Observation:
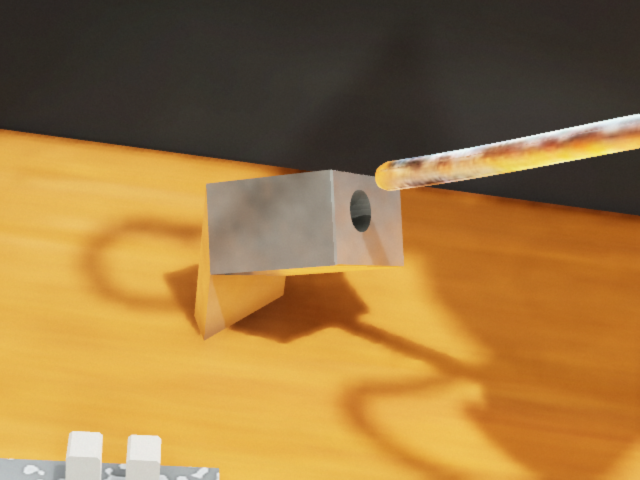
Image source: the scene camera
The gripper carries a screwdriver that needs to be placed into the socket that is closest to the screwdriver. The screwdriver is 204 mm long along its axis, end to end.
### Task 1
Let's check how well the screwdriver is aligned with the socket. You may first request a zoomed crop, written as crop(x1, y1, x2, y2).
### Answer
crop(270, 50, 520, 300)
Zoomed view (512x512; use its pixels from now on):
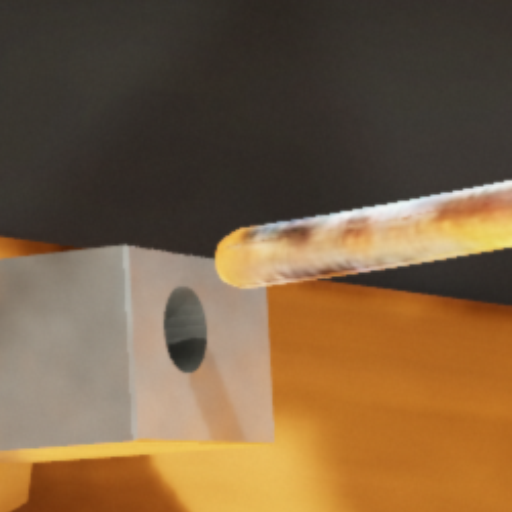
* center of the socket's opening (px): (185, 329)
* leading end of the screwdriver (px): (228, 260)
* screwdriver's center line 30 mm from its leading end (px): (460, 230)
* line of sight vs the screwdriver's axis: 53°
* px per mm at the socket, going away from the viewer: 4.1
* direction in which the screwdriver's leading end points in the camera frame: [-0.76, 0.07, 0.64]
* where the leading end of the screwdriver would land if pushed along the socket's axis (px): (150, 269)
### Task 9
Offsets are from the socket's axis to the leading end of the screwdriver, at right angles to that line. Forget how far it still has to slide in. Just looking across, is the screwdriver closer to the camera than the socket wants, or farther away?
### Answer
closer
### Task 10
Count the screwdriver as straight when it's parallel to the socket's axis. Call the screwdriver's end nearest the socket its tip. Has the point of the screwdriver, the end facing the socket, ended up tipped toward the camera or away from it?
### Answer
Away from it
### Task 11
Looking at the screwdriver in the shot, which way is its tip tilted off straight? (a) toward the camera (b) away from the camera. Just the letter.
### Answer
b
